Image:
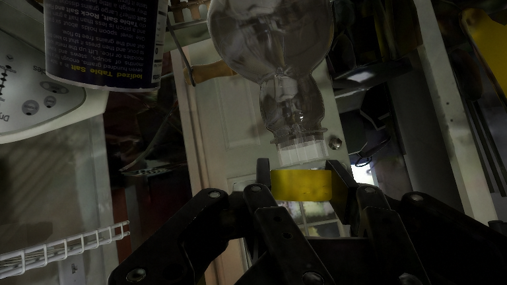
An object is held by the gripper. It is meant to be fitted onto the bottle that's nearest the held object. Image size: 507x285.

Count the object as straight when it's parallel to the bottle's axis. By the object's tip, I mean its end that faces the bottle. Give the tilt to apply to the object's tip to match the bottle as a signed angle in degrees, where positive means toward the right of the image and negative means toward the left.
-11°
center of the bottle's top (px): [304, 161]
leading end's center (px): [300, 170]
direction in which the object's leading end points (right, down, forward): [0.01, -0.99, 0.13]
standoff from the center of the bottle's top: 4.8 mm
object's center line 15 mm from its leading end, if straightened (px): [305, 196]
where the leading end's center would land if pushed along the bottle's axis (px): [298, 162]
